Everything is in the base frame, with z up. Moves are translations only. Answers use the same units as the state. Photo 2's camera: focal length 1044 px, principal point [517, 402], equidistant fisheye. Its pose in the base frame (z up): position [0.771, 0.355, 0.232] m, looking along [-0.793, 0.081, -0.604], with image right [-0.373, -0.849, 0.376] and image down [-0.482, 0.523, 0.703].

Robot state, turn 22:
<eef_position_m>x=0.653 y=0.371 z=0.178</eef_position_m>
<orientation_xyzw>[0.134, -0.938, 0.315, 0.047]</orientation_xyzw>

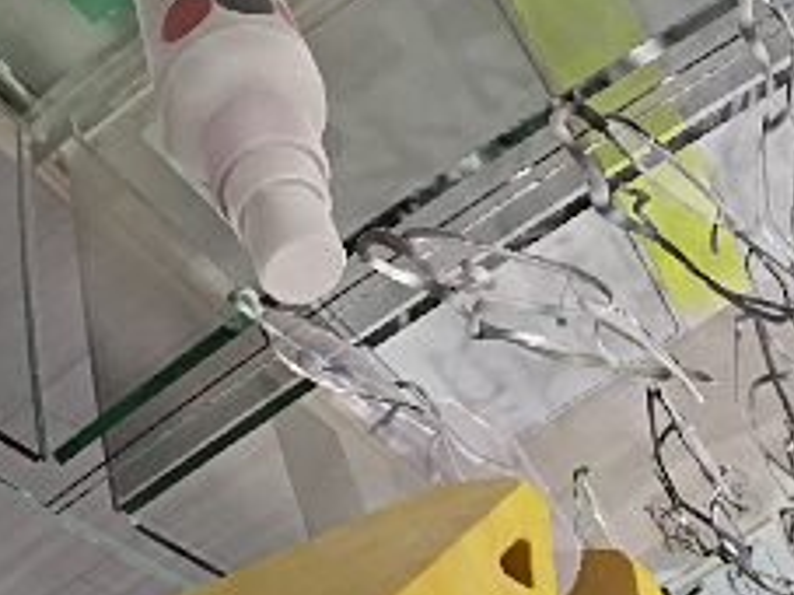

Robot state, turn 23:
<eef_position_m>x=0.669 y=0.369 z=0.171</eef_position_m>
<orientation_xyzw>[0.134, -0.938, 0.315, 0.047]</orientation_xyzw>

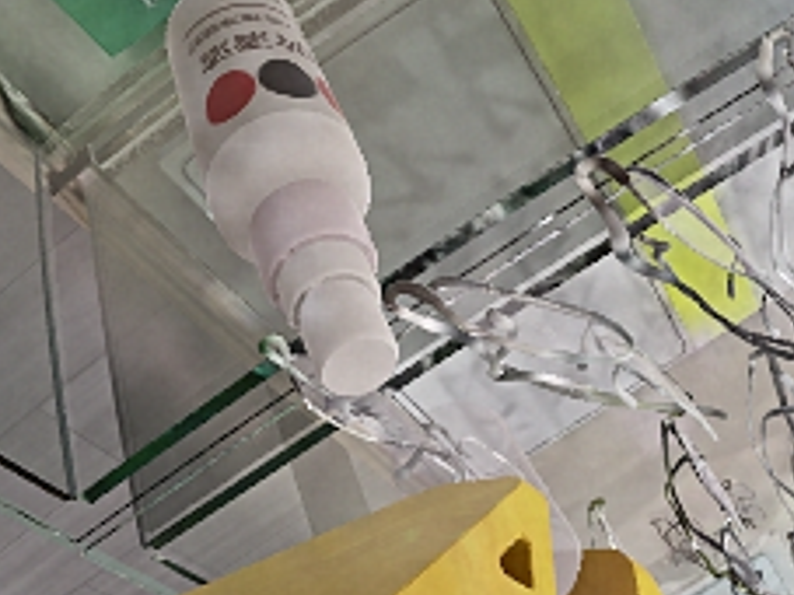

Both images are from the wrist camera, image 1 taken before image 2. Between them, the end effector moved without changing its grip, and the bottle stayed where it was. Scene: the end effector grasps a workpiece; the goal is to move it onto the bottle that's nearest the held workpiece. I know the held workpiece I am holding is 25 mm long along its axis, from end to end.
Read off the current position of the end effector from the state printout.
x=0.669 y=0.369 z=0.171

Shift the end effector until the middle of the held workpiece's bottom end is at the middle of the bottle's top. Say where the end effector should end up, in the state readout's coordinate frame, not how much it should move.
x=0.668 y=0.376 z=0.148
